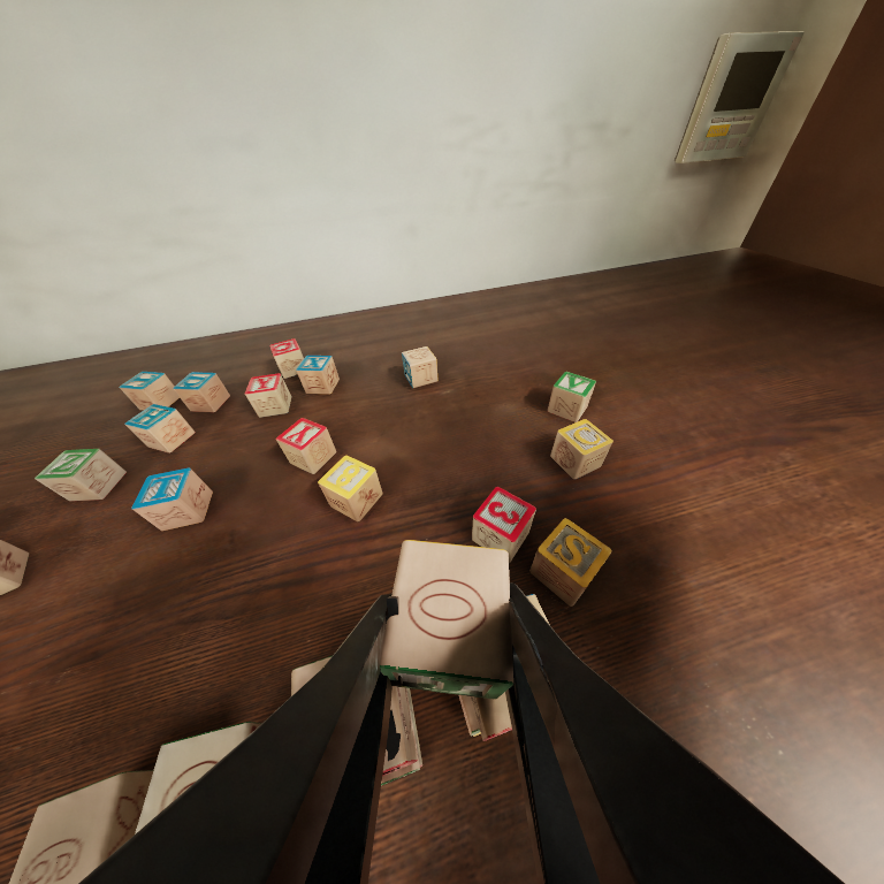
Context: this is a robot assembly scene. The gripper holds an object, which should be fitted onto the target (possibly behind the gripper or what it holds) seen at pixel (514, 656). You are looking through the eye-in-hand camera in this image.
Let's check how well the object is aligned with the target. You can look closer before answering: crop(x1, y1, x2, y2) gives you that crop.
crop(220, 420, 610, 810)
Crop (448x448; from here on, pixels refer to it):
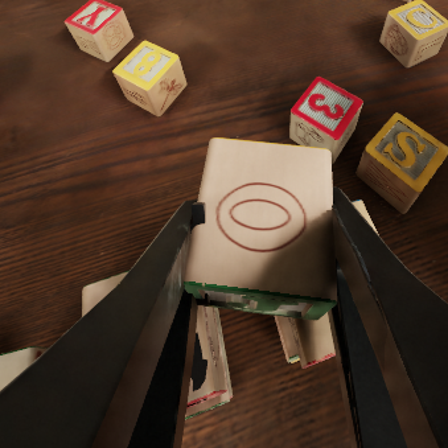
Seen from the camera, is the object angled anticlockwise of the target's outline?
No
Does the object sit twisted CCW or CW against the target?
It sits twisted 22° CW.
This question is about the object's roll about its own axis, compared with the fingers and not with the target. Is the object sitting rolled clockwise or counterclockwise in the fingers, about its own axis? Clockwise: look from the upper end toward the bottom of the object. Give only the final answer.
Clockwise
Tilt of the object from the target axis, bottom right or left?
Left
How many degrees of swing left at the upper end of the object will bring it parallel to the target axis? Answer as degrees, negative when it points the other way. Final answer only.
+3
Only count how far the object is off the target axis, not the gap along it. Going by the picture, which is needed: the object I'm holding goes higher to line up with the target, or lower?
lower
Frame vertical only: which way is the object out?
Toward the top
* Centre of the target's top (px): [338, 270]
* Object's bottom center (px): [262, 243]
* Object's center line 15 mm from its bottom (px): [263, 227]
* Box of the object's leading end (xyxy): [196, 182, 317, 321]
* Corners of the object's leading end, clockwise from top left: [217, 182], [316, 192], [317, 321], [196, 305]
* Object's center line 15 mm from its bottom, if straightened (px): [260, 227]
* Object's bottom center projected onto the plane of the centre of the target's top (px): [262, 246]
